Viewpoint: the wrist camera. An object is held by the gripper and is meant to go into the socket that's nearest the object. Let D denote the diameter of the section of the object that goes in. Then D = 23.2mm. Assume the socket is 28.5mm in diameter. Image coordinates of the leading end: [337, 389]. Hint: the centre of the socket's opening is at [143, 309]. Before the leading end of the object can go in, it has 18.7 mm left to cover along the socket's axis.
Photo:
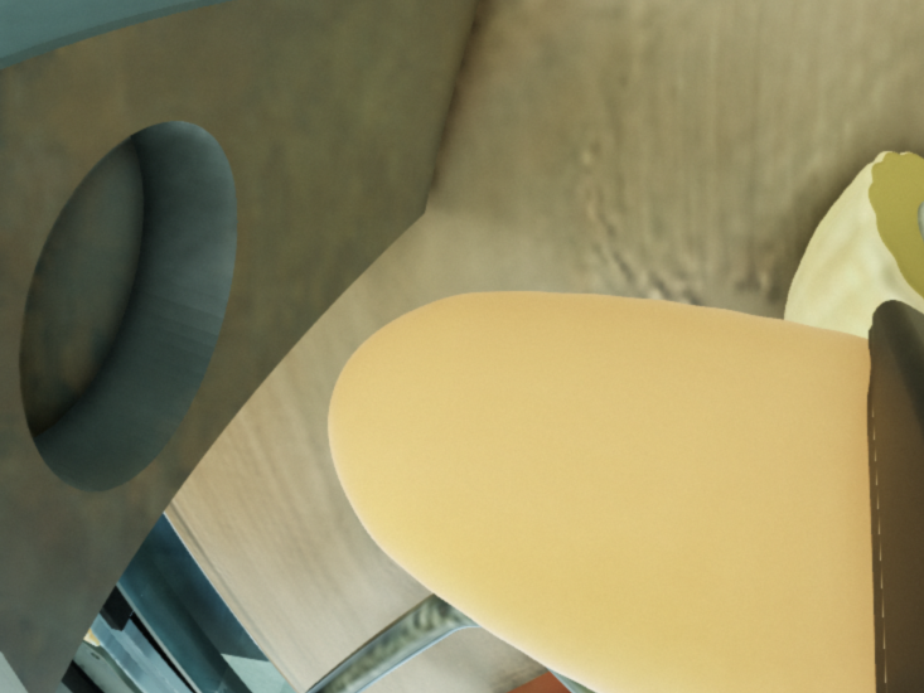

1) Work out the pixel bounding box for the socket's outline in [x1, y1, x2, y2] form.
[19, 121, 237, 491]

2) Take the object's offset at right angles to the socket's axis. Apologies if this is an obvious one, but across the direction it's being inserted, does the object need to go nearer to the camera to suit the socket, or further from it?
nearer

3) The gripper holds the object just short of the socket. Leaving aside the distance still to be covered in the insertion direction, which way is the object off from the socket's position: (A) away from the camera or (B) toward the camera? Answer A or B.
A

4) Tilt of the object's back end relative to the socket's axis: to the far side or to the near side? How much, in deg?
far side, 5°

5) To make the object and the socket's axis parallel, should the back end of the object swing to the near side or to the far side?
near side

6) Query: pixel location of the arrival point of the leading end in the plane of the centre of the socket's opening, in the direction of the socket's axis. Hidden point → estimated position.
[143, 322]

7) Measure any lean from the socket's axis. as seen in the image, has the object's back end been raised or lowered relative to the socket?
it's been lowered.

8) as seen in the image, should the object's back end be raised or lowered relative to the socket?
it should be raised.

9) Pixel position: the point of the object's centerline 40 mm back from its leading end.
[822, 552]

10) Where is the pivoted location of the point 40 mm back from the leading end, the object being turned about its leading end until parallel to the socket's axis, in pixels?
[847, 540]

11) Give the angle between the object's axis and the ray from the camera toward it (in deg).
77°

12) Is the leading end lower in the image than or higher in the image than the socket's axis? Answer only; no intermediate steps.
lower

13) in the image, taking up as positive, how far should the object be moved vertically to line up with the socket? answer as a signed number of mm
+1.0 mm
